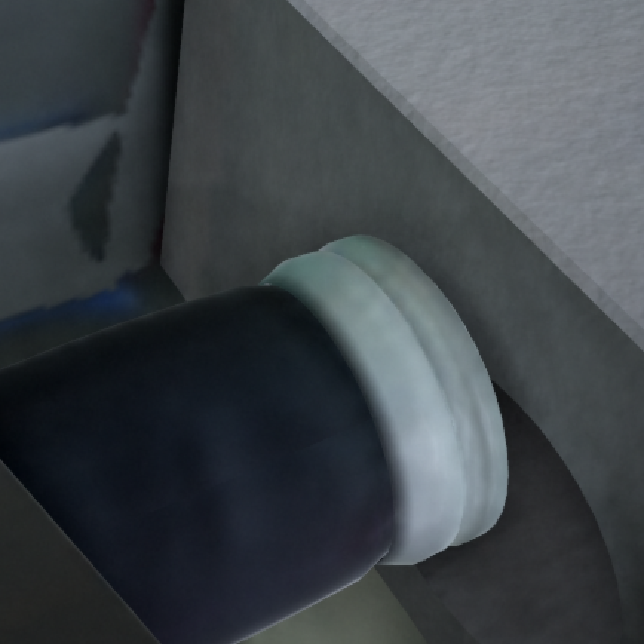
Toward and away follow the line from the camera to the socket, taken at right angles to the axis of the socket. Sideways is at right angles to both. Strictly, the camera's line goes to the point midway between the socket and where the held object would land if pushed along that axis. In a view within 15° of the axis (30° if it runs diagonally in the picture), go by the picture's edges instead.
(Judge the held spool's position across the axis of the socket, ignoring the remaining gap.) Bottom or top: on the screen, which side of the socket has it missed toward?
top
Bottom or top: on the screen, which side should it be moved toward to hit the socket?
bottom
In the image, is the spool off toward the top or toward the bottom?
Top
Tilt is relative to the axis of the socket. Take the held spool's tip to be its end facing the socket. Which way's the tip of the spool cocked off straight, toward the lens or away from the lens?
Toward
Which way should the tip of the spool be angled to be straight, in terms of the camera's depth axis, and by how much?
Away from the camera, 3°
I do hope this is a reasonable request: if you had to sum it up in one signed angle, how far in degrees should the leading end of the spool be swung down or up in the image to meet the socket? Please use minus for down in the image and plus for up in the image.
+4°
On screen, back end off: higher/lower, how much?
Higher, 4°
